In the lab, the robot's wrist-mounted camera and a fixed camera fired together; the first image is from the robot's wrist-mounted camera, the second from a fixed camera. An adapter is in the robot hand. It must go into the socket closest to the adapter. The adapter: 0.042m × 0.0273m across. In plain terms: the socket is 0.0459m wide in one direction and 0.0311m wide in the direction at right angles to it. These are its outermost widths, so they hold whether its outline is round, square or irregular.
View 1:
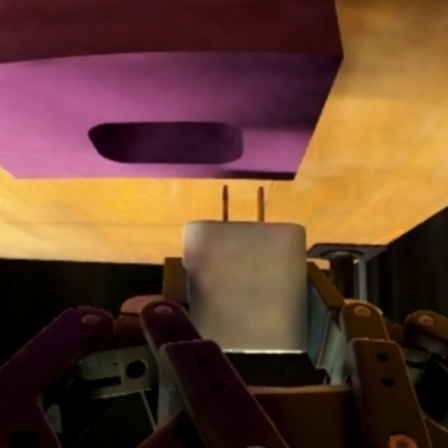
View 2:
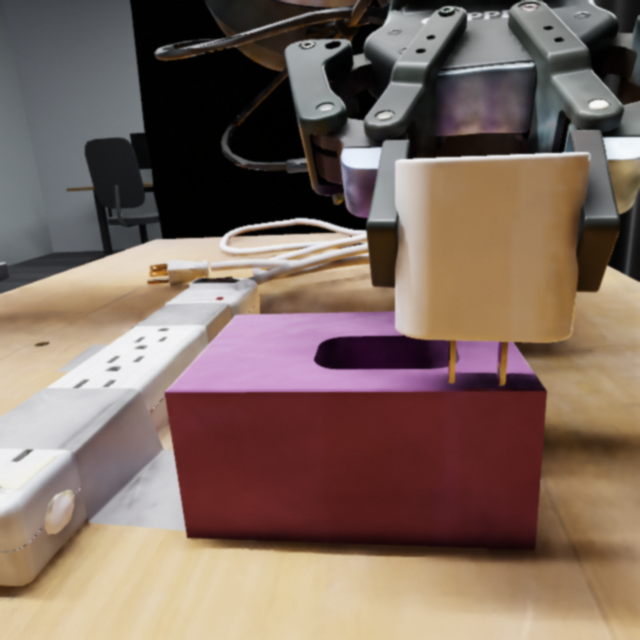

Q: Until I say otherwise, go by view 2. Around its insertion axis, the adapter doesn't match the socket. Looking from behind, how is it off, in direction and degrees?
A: Clockwise by 5°
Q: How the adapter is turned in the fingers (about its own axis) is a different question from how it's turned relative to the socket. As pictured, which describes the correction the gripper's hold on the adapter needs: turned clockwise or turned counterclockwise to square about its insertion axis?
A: It needs to be turned clockwise.
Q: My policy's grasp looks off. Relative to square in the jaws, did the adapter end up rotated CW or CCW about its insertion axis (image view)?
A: CCW
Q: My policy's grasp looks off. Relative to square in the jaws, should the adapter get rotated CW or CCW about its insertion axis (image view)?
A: CW
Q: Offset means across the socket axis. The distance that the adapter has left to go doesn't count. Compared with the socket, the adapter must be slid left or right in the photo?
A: Left
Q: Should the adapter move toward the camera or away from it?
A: away
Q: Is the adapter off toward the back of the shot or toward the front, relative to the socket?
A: Toward the front
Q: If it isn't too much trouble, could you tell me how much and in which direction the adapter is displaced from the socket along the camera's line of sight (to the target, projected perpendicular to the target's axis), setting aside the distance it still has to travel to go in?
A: 28.8 mm toward the camera
